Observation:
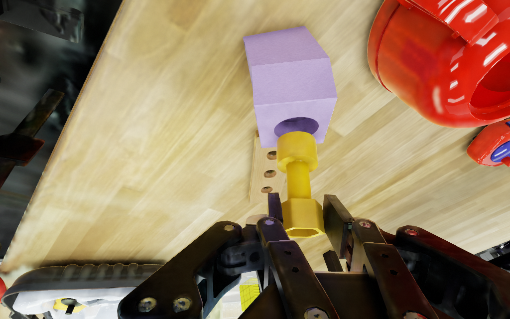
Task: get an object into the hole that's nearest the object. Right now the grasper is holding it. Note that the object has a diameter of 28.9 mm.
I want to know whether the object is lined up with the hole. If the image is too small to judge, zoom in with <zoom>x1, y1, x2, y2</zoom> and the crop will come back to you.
<zoom>210, 100, 380, 270</zoom>
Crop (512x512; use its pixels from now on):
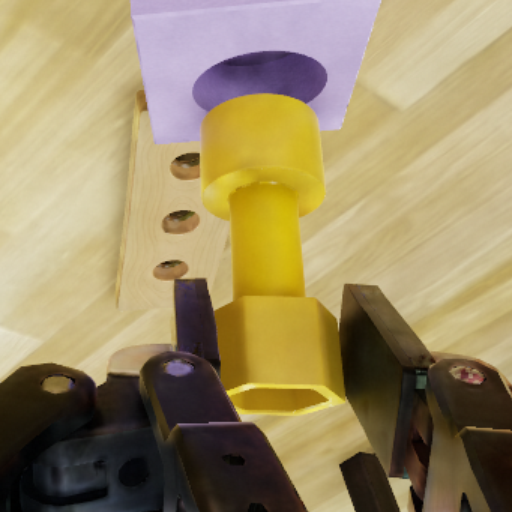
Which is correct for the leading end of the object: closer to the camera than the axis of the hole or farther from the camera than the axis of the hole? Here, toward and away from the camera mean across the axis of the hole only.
farther
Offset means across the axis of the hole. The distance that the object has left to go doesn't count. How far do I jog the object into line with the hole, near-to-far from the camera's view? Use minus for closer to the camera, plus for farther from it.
-16 mm
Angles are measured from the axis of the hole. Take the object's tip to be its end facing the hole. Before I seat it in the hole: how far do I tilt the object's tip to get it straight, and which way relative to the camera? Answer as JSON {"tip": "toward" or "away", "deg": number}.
{"tip": "toward", "deg": 7}
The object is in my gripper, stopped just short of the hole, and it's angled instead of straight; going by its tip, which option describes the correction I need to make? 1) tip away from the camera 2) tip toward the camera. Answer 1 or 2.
2
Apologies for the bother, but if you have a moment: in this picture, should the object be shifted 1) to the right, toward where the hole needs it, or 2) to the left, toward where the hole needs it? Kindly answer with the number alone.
1
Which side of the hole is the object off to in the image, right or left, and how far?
Left, 1 mm
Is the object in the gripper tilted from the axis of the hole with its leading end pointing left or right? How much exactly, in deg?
right, 3°
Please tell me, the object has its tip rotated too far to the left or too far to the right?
Too far to the right.
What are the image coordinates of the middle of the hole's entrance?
[259, 87]
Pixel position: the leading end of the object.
[258, 127]
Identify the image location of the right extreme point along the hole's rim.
[328, 78]
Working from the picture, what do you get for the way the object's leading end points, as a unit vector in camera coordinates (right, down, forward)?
[0.03, -0.87, 0.49]
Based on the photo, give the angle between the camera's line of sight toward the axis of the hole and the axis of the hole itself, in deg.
61°
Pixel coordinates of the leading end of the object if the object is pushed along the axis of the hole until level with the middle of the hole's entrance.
[257, 119]
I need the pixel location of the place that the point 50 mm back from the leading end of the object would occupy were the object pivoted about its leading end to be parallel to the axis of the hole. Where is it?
[282, 331]
